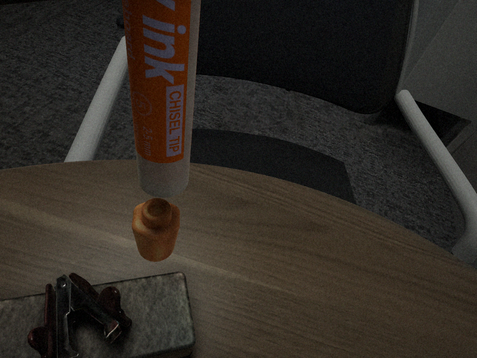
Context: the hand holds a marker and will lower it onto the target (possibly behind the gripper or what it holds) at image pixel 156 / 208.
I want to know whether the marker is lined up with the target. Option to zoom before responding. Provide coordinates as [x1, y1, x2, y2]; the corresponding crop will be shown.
[70, 70, 260, 260]
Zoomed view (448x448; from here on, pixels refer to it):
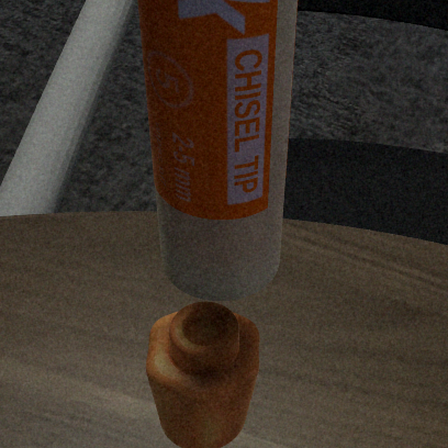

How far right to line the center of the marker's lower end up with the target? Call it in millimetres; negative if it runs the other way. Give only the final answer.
-2.3

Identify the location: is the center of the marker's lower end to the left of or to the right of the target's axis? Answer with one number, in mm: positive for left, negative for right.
-2.3

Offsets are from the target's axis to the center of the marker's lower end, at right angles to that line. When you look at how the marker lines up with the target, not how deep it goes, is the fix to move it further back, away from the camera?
No

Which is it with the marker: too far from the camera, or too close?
Too far from the camera, 4.9 mm.

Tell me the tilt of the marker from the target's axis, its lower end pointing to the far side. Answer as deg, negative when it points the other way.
-5

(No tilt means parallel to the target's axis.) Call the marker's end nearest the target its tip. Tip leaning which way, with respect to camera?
Toward the camera.

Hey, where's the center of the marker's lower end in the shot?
[221, 259]

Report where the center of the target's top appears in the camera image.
[204, 326]

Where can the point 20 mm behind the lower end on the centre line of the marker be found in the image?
[220, 155]

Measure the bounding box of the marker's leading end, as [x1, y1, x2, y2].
[162, 220, 279, 302]

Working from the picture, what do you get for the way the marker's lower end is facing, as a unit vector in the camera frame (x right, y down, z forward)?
[-0.16, 0.70, 0.70]

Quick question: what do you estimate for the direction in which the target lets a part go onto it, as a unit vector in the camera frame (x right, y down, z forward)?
[-0.20, 0.64, 0.75]

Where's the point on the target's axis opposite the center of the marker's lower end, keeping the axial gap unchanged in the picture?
[205, 284]

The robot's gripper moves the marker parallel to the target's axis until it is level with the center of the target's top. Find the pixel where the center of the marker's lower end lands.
[220, 302]

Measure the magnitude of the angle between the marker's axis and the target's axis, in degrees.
5
